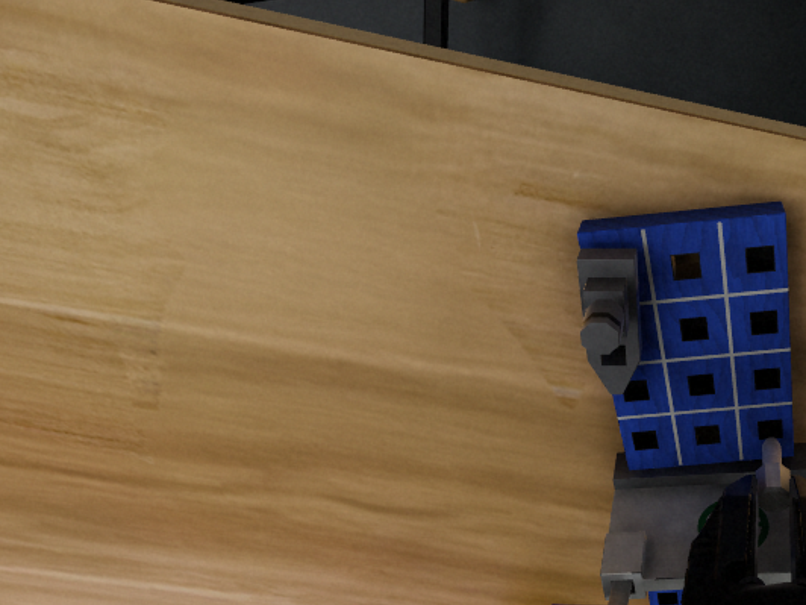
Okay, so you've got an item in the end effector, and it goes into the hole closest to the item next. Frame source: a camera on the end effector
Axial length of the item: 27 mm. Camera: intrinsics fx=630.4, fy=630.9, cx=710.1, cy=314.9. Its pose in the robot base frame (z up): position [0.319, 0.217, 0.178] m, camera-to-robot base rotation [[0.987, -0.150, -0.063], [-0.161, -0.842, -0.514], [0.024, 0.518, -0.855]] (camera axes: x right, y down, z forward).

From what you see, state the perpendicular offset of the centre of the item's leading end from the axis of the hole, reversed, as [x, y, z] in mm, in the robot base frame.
[0.3, 2.5, 0.0]
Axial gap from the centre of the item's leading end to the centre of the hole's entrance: 3.0 mm
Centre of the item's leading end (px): (771, 440)
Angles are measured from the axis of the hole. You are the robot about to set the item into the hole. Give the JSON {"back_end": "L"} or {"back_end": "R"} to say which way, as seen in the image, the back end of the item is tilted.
{"back_end": "L"}
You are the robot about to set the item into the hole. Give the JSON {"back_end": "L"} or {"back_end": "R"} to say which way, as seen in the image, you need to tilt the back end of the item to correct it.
{"back_end": "R"}
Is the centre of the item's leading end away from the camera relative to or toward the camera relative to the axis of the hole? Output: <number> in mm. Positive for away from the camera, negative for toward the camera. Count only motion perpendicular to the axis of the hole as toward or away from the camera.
2.5
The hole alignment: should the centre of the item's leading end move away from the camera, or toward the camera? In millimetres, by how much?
Toward, 2.5 mm
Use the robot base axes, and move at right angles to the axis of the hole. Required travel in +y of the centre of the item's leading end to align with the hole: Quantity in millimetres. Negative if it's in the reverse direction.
2.5
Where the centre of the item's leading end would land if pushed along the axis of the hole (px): (770, 435)
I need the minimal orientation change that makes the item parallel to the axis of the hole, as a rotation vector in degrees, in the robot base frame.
[0, 4, 0]
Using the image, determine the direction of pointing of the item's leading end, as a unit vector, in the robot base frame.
[0.07, 0.01, -1.00]
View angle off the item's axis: 43 degrees
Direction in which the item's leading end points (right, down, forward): [0.05, -0.53, 0.85]
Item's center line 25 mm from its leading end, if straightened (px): (779, 496)
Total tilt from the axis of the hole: 4 degrees
